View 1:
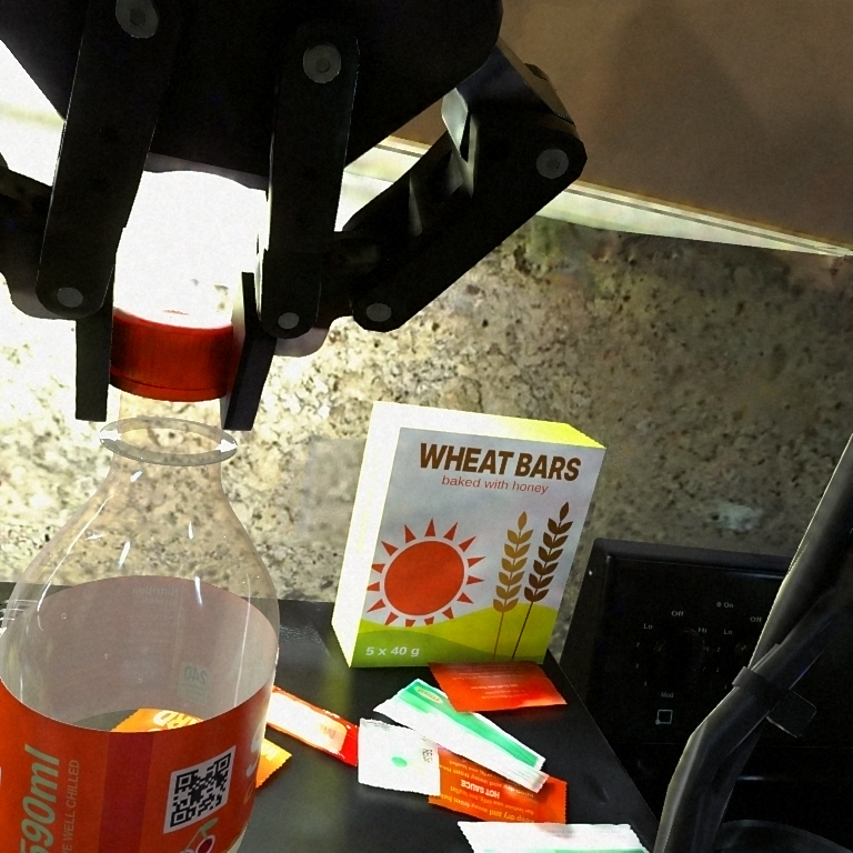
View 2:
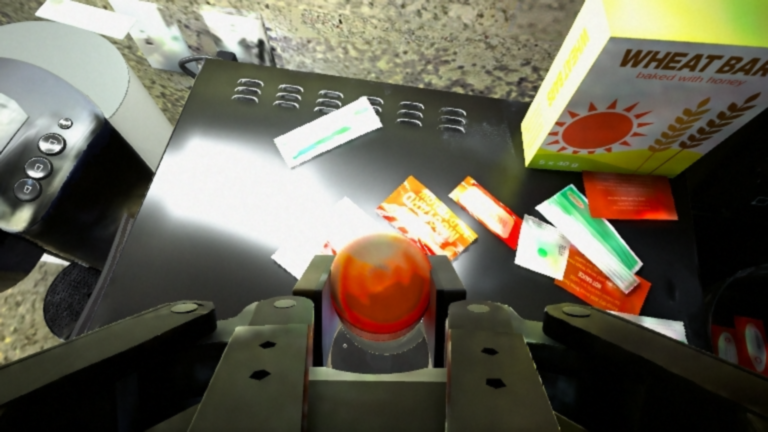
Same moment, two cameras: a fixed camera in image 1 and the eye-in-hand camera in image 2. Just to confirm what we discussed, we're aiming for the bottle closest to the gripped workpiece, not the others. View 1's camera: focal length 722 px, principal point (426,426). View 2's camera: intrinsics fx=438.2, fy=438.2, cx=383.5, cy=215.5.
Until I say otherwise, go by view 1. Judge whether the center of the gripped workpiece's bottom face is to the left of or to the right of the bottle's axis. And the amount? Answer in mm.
2.0 mm left
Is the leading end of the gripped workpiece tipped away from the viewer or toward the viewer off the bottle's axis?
Away
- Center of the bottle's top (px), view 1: (170,436)
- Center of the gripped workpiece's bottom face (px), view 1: (168,381)
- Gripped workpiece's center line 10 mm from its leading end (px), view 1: (172,342)
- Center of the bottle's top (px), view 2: (386,302)
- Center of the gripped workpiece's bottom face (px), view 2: (380,291)
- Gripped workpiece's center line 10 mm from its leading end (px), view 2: (381,284)
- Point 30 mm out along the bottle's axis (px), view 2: (388,277)
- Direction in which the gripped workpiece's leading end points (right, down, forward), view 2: [-0.02, 0.36, 0.93]
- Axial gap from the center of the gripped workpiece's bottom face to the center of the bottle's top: 14.1 mm
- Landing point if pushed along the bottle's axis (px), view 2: (380,302)
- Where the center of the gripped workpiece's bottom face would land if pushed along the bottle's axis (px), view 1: (162,435)
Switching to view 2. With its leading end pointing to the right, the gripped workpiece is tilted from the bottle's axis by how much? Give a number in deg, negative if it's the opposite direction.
0
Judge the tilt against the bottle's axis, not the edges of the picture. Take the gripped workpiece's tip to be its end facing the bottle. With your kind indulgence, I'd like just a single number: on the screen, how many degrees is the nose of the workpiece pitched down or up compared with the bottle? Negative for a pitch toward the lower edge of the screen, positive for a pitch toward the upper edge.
+3°
